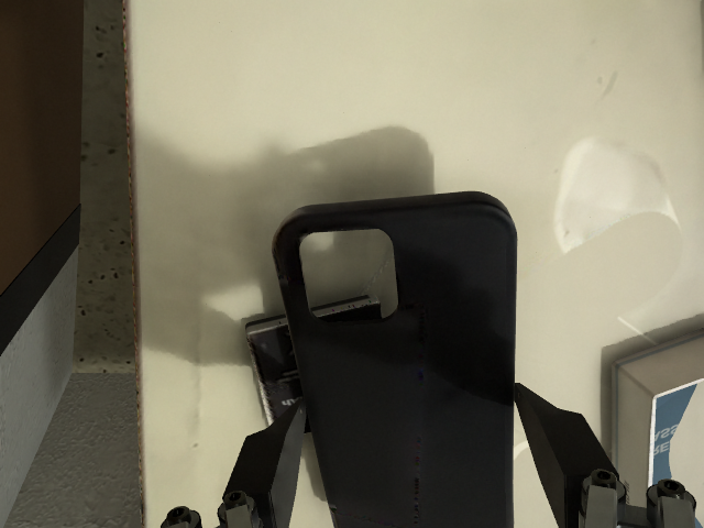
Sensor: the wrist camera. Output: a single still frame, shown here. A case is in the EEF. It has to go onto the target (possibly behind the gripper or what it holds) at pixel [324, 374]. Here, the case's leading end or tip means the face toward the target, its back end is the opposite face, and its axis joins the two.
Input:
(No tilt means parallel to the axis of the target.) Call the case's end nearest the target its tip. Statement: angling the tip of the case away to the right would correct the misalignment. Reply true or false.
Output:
false
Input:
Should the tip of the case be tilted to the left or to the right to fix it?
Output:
The tip should be tilted to the left.
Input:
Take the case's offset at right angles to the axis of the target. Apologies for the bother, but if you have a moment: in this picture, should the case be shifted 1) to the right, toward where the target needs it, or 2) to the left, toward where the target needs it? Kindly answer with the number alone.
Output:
2
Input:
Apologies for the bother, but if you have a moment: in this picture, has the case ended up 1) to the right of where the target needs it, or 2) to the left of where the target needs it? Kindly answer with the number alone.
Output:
1
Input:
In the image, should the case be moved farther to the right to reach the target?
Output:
No
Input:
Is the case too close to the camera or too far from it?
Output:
Too far
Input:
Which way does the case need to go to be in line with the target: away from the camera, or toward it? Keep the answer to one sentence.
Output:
It needs to go toward the camera.
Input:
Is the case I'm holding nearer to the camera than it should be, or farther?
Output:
It's farther than it should be.
